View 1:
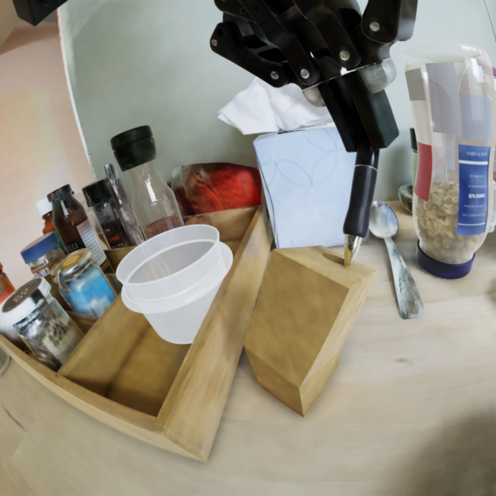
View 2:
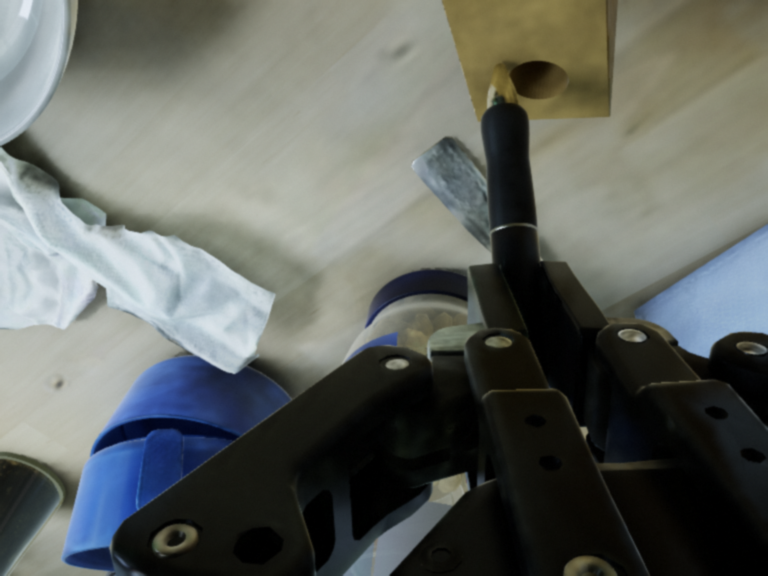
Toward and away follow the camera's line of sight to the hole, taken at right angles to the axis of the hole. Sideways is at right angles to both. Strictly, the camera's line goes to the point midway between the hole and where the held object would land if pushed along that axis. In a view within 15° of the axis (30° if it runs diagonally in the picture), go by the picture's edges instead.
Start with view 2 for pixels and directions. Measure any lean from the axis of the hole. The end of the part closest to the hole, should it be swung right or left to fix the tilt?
It should be swung right.
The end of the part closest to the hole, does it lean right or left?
It leans left.
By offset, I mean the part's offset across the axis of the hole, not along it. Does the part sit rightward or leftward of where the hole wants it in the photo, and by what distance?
Leftward, 10.3 mm
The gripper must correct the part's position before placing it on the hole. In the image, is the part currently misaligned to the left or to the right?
To the left
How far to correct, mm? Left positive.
-10.3 mm
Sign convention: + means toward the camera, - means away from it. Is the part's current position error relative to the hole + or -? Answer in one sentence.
The error is +.
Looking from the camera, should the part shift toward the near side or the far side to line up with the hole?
Far side
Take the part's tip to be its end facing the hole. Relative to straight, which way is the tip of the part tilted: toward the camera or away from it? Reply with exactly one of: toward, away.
toward
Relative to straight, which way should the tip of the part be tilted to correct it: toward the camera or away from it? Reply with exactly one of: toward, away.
away
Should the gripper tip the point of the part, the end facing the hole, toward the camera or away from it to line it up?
Away from it
